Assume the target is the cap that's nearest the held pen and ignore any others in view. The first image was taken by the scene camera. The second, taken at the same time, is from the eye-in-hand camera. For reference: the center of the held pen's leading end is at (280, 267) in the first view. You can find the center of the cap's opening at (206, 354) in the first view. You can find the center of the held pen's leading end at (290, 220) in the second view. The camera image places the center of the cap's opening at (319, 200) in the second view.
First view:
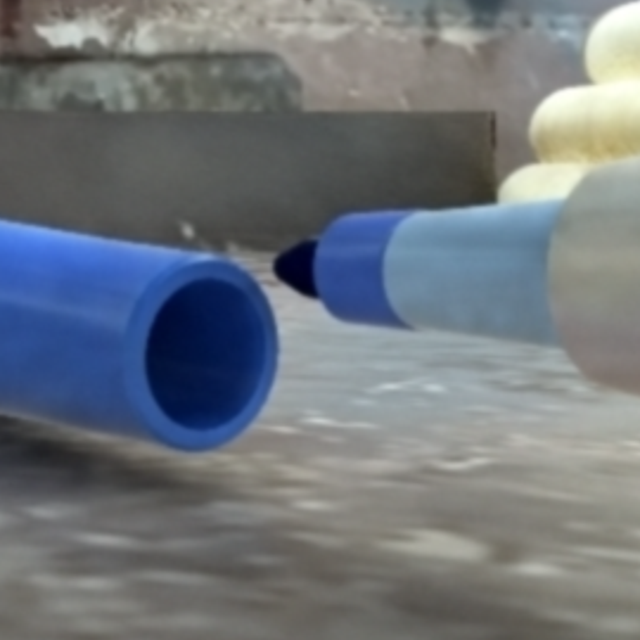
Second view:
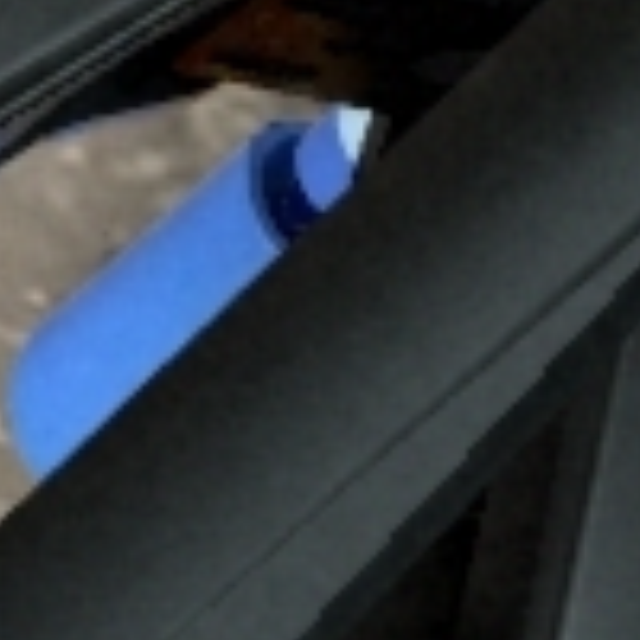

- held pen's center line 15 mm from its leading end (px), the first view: (448, 271)
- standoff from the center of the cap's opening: 3.5 mm
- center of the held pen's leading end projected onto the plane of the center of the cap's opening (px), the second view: (265, 243)
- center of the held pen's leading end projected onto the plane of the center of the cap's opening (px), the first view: (246, 264)
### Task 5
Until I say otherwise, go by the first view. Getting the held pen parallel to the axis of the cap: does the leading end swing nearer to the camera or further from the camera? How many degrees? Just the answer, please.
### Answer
1° further
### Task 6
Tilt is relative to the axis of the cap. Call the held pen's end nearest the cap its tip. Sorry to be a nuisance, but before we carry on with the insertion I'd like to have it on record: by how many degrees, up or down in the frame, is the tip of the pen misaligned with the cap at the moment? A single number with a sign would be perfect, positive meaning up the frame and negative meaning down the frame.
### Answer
-3°
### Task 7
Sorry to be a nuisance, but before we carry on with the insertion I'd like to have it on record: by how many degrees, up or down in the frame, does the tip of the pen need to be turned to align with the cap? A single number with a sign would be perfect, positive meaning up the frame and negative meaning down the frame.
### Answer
+3°
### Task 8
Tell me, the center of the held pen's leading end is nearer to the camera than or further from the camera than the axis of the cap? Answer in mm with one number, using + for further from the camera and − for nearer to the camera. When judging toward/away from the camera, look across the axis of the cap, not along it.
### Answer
2.7
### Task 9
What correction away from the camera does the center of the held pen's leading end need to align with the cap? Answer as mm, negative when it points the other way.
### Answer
-2.7
